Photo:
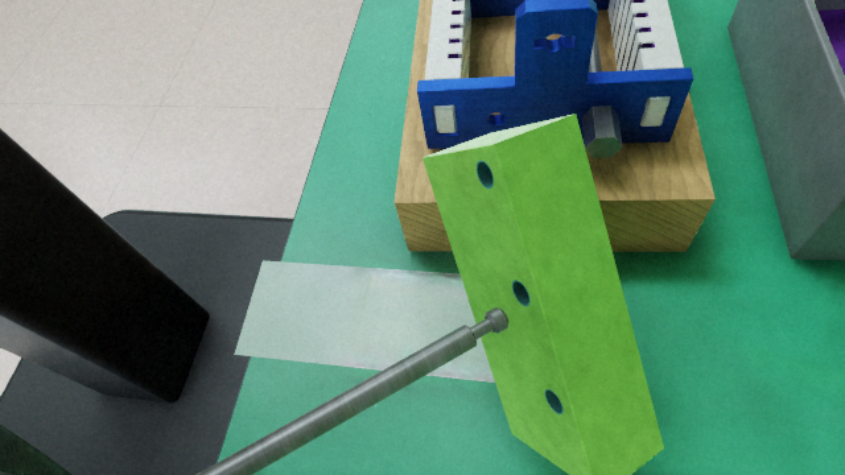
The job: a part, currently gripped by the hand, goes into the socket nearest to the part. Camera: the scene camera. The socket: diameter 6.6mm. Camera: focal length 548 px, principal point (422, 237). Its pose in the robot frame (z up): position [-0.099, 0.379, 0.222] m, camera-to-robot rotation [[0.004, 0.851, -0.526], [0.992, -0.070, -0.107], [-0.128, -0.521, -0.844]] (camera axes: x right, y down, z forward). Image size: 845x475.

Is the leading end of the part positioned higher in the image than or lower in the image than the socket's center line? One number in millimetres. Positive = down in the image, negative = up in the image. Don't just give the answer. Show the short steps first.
Leading end at (503, 316), socket at (520, 293)
Gap along the axis ≈ 7.1 mm
Pushed straight in, it lands at (526, 304)
Its miss has a component of 12.8 px down in the image
Scale that way ≈ 3.95 px/mm
Offset = 12.8 / 3.95 = 3.2 mm
=> 3.2

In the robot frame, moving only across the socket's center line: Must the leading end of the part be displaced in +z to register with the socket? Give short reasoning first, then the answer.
Move down in the image ≈ -3.2 mm, along [0.84, 0.40, -0.36]
Move away from the camera ≈ -0.4 mm, along [-0.22, -0.36, -0.91]
z: -3.2 × -0.36 + -0.4 × -0.91 = 1.5 mm
=> Yes

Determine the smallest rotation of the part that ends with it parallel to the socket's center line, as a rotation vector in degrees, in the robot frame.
[-5, -3, 0]

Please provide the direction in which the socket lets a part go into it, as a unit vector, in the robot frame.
[-0.49, 0.84, -0.22]

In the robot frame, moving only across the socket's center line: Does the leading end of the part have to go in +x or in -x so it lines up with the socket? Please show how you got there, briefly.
Move down in the image ≈ -3.2 mm, along [0.84, 0.40, -0.36]
Move away from the camera ≈ -0.4 mm, along [-0.22, -0.36, -0.91]
x: -3.2 × 0.84 + -0.4 × -0.22 = -2.6 mm
=> -x

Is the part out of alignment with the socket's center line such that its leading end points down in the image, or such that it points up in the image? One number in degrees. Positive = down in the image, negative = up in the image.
-2

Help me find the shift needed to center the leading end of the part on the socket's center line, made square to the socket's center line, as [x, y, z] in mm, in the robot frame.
[-2.6, -1.1, 1.6]

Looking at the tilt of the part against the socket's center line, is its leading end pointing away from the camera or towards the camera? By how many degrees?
Towards, 6°

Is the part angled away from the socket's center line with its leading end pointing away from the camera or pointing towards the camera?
Towards

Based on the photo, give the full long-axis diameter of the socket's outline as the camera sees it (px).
26 px

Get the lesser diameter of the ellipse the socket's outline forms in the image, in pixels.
12 px

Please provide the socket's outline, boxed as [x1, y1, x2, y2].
[513, 281, 529, 305]

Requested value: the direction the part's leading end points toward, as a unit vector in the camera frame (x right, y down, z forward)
[0.86, -0.43, 0.27]

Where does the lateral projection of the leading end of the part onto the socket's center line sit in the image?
(498, 304)
